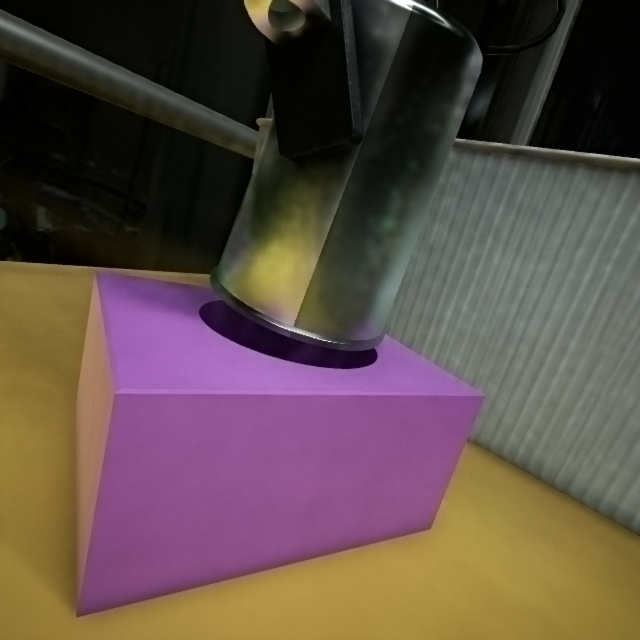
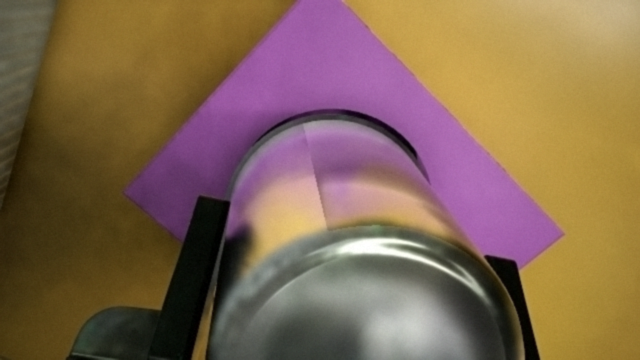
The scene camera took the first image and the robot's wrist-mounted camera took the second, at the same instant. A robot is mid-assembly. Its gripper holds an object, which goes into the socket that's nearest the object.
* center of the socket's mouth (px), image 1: (291, 329)

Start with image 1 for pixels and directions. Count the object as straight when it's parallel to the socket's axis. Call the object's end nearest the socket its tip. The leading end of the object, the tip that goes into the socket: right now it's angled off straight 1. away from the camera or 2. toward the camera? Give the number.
1

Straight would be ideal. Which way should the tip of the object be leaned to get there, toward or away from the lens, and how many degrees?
Toward the lens, 6°
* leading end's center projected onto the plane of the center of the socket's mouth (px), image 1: (292, 329)
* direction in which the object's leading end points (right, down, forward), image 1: [-0.35, 0.87, 0.34]
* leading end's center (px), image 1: (299, 302)
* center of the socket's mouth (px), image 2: (331, 207)
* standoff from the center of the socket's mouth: 11 mm
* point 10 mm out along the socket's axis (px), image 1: (297, 304)
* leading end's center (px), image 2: (328, 218)
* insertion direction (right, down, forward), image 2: [0.03, -0.32, 0.95]
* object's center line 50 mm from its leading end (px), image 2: (344, 280)
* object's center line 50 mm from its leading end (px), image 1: (350, 168)
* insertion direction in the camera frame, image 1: [-0.27, 0.93, 0.24]
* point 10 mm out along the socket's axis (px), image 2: (331, 218)
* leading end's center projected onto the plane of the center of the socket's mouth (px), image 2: (329, 206)
